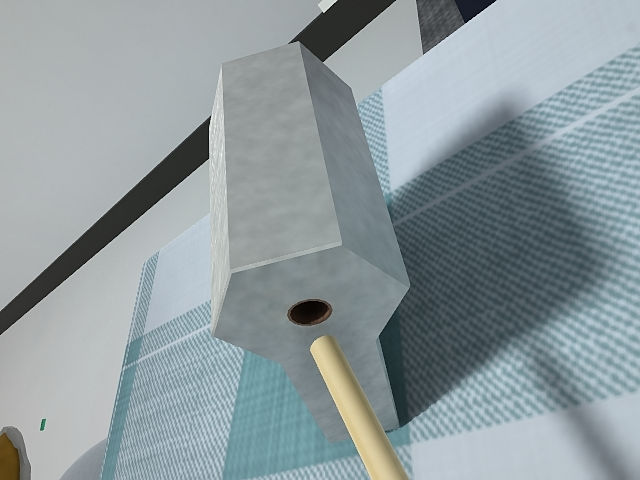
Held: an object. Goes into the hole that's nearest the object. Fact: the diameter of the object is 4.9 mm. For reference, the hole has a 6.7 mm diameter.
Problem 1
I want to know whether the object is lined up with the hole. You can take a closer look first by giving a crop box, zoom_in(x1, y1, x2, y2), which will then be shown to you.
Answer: zoom_in(200, 250, 400, 450)
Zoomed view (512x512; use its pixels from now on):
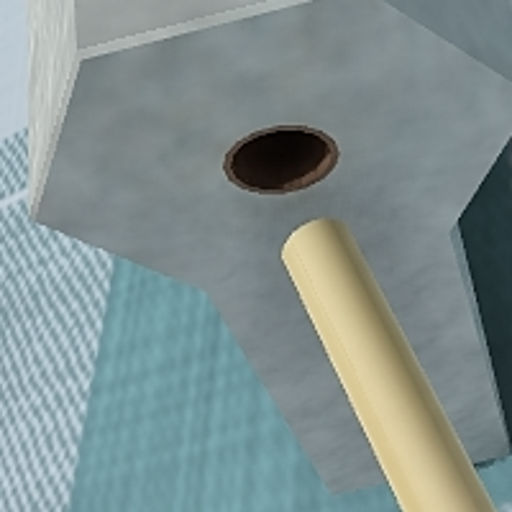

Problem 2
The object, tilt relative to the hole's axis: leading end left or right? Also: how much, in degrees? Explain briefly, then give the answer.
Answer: Leading end at (312, 238)
10 mm back along its center line: (372, 357)
If it were straight, that would be at (334, 372)
The difference has a component of 40.0 px right
At about 15.7 px/mm, that's 40.0 / 15.7 = 2.5 mm
Its tail end leans asin(2.5 / 10) = 14° that way, so its leading end points left
So: left, 14°

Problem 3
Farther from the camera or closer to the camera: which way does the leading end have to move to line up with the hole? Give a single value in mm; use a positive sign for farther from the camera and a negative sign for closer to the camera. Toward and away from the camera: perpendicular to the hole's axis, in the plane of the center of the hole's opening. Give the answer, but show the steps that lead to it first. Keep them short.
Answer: Leading end at (312, 238), hole at (281, 160)
Gap along the axis ≈ 3.0 mm
Pushed straight in, it lands at (307, 201)
Its miss has a component of 44.4 px farther from the camera
Scale that way ≈ 8.27 px/mm
Offset = 44.4 / 8.27 = 5.4 mm
So: -5.4

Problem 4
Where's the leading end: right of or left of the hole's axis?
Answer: right

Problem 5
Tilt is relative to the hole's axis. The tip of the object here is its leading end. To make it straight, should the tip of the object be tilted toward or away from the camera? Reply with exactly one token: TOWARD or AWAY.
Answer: TOWARD

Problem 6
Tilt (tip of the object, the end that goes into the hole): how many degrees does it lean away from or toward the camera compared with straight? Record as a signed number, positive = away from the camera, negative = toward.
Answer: 2°
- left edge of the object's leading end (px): (279, 251)
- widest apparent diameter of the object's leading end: 72 px
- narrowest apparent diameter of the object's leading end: 40 px
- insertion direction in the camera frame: [-0.13, -0.73, 0.66]
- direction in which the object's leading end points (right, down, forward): [-0.38, -0.64, 0.67]
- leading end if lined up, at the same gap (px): (286, 198)
